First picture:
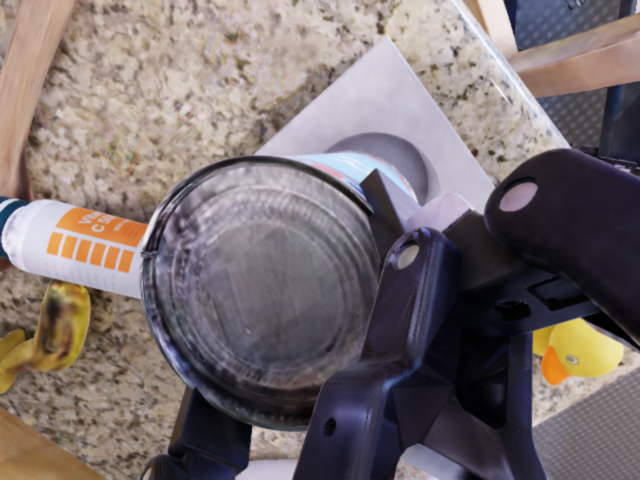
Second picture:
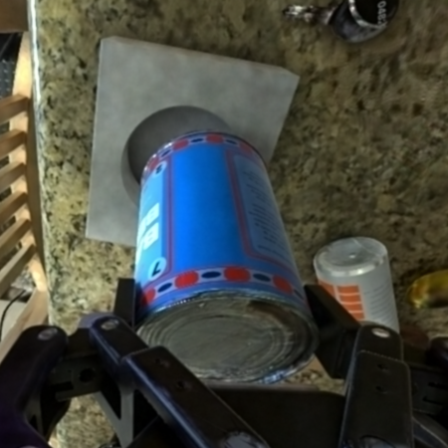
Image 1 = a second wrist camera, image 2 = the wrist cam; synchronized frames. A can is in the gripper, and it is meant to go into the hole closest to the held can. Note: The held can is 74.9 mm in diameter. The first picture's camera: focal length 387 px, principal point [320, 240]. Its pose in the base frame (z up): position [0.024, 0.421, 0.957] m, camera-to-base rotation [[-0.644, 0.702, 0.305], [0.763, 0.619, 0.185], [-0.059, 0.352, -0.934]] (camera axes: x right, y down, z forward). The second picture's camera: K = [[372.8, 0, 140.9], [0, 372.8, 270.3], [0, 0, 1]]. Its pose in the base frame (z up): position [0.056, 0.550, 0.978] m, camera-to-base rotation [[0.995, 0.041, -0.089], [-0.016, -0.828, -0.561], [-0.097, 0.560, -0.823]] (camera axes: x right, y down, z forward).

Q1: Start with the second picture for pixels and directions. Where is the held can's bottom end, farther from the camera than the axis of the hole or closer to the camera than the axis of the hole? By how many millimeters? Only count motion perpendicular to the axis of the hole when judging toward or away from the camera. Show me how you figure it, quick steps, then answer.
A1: The second picture: leading end at [202, 188], hole at [180, 170]
The first picture: leading end at [347, 223], hole at [370, 203]
Let g be the gap along the axis, d the offset away from the second picture's camera, and s the offset to the right in the second picture
s ≈ 13.0 mm
In the second picture it looks 10.2 mm out along the axis: 0.33 g + 0.94 d - 0.08 s = 10.2
In the first picture it looks 7.3 mm out along the axis: 0.27 g - 0.74 d + 0.61 s = 7.3
Solving: g = 15.5 mm, d = 6.5 mm
So: 6.5 mm farther
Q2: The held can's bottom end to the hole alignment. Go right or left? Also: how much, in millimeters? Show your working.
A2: Leading end at [202, 188], hole at [180, 170]
Gap along the axis ≈ 15.5 mm
Pushed straight in, it lands at [202, 179]
Its miss has a component of 20.7 px right
Scale that way ≈ 1.6 px/mm
Offset = 20.7 / 1.6 = 12.9 mm
So: 12.9 mm left
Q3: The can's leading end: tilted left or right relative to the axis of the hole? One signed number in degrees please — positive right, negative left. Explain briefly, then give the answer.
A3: Leading end at [202, 188]
50 mm back along its center line: [209, 246]
If it were straight, that would be at [206, 226]
The difference has a component of 1.9 px right
At about 2.03 px/mm, that's 1.9 / 2.03 = 0.9 mm
Its tail end leans asin(0.9 / 50) = 1° that way, so its leading end points left
So: -1
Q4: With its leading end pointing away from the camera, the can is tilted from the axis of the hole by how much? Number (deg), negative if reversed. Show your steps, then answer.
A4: If it were straight, the can would be seen about 22° from end-on
It's seen about 36° from end-on
Its tail end leans 36 - 22 = 14° farther from the camera, so its leading end points closer to the camera
So: -14
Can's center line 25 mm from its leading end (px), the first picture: [337, 233]
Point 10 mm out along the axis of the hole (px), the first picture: [372, 208]
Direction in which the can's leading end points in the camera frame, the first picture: [0.26, -0.23, 0.94]
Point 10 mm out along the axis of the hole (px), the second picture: [180, 176]
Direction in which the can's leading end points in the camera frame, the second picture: [0.05, -0.74, 0.67]
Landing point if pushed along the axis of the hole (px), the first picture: [347, 215]
